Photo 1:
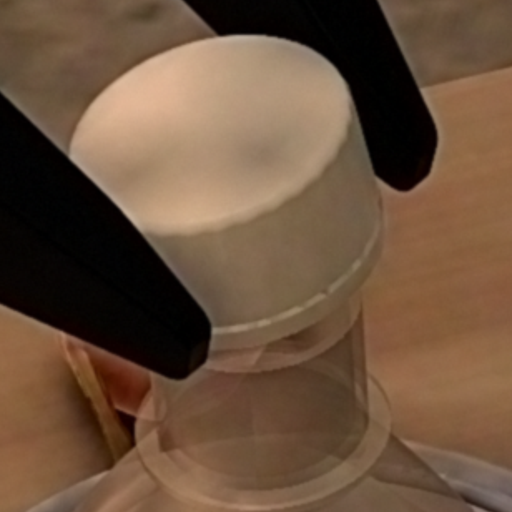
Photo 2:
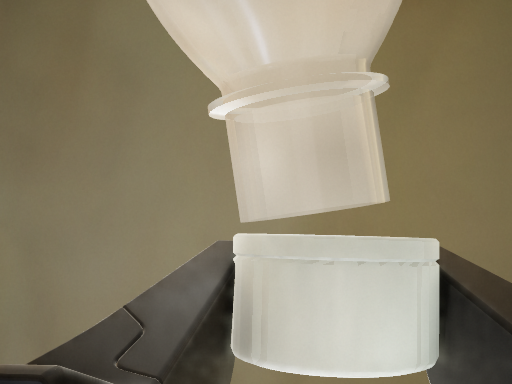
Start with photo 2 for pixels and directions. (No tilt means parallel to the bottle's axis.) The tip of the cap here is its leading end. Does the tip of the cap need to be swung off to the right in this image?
No.

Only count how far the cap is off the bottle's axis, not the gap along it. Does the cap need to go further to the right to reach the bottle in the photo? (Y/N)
N

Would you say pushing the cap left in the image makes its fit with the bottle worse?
No

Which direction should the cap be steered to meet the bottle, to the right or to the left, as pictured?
It should be steered to the left.

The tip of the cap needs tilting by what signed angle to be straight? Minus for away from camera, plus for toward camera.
+4°

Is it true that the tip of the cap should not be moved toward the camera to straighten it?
No

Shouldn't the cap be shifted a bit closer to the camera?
No

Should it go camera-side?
No.

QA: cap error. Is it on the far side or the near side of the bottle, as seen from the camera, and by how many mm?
Near side, 2.6 mm
